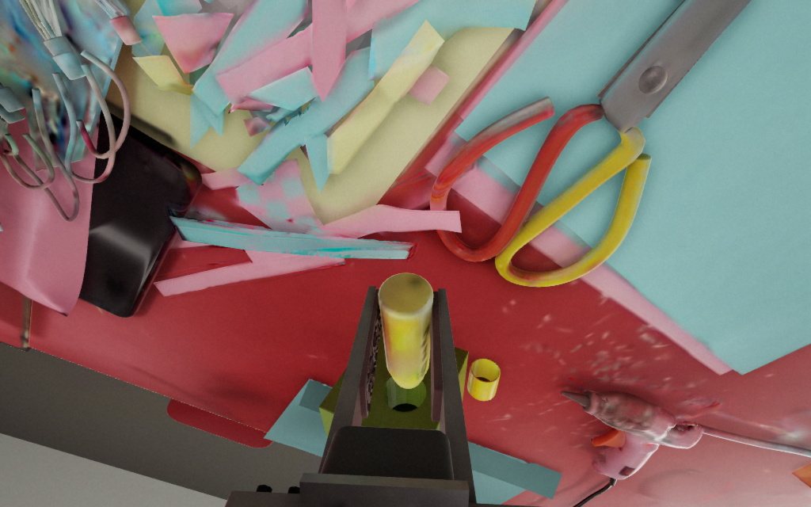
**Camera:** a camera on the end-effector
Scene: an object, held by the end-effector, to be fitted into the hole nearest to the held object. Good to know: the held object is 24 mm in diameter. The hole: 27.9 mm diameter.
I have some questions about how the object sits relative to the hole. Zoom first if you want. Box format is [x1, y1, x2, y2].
[290, 250, 540, 500]
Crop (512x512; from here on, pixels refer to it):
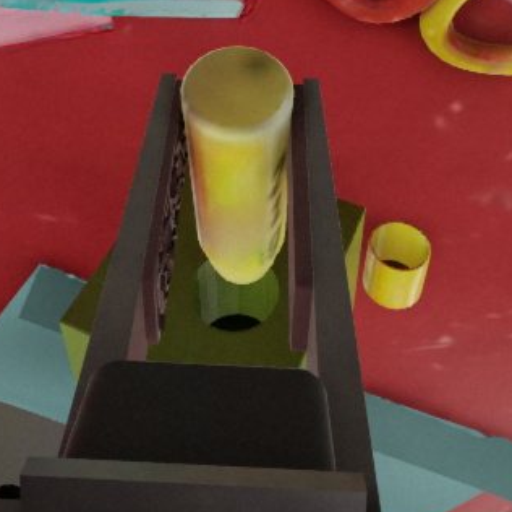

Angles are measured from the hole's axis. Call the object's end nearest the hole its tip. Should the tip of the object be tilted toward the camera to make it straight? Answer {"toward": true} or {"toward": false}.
{"toward": true}

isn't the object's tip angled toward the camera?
no

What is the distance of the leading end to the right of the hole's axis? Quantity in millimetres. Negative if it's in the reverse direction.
2.7

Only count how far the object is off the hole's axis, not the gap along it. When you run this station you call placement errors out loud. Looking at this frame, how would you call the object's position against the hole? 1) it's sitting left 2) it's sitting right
2

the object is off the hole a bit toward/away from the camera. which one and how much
toward, 4.5 mm
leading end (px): [242, 255]
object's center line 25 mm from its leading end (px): [240, 214]
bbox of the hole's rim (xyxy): [189, 251, 279, 331]
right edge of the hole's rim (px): [279, 288]
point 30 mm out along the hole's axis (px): [232, 228]
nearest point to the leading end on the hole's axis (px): [232, 242]
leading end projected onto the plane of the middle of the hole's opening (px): [243, 302]
